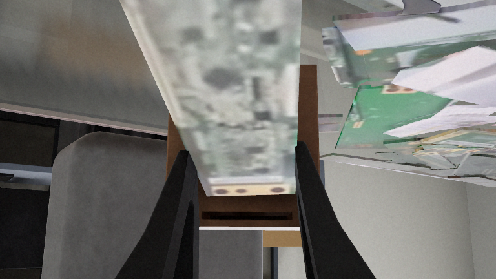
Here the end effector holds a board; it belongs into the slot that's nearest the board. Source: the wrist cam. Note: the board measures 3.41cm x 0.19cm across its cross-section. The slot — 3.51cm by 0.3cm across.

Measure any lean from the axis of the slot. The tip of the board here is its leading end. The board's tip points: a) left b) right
b
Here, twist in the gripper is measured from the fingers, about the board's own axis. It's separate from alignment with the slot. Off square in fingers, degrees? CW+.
+2°
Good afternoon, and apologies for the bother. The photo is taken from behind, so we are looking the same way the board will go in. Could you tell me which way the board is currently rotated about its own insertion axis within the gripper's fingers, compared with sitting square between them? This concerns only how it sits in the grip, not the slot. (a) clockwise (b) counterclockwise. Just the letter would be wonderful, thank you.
a
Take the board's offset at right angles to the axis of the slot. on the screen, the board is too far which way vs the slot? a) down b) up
b
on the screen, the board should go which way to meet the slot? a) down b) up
a
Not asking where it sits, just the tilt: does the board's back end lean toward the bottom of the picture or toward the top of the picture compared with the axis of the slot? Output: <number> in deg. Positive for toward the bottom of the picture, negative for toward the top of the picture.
-16
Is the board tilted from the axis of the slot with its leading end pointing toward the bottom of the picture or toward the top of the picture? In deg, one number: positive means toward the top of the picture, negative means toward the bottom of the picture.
-16
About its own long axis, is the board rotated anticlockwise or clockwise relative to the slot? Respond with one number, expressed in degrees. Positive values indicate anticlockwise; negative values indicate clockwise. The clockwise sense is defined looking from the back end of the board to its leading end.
1
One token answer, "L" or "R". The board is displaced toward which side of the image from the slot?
R
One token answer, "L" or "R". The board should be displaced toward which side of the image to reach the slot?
L
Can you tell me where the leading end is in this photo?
(250, 193)
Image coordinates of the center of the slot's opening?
(246, 215)
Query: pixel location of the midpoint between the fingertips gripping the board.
(243, 152)
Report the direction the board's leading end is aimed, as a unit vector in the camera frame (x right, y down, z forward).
[0.08, 0.47, 0.88]
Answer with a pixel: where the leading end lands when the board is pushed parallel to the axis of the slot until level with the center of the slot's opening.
(250, 193)
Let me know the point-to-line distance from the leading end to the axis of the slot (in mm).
8.6 mm
